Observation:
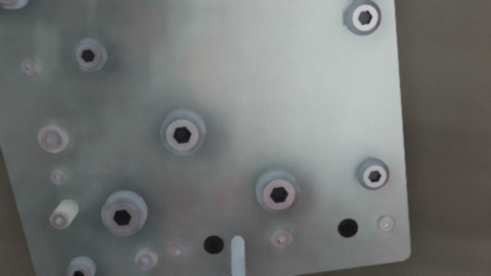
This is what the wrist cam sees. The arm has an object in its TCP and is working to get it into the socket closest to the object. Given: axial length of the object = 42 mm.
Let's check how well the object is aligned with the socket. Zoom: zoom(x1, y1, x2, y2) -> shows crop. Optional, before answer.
zoom(150, 106, 320, 276)
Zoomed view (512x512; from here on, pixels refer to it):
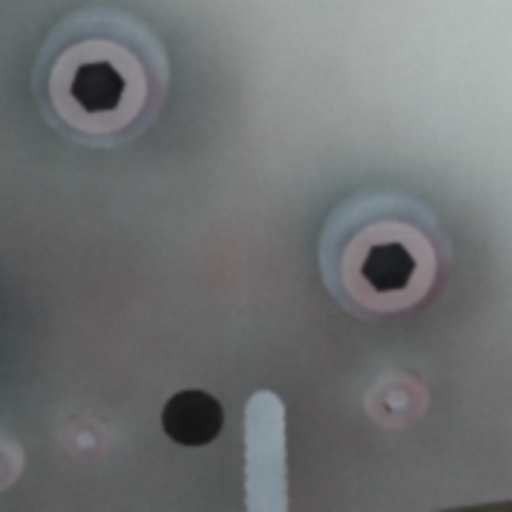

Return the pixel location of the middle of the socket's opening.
(192, 418)

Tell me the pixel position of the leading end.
(264, 404)

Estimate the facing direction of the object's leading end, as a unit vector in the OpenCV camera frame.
[-0.03, -0.44, 0.90]

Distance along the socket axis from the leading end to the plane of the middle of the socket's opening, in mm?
23 mm

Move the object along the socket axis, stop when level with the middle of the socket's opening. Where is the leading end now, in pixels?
(259, 300)

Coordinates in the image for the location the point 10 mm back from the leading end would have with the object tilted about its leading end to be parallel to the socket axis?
(266, 461)

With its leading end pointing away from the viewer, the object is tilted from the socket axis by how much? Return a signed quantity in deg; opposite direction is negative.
-11

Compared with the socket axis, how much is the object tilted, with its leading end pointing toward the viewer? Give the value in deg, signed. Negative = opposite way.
11

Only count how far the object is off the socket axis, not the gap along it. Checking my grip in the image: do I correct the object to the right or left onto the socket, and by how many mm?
Left, 6 mm

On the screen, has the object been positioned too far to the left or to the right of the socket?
It has been positioned too far to the right.

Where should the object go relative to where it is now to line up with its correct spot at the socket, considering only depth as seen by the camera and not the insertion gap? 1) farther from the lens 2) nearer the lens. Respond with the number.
1

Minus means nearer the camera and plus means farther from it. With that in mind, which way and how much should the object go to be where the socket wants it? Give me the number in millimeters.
+12 mm
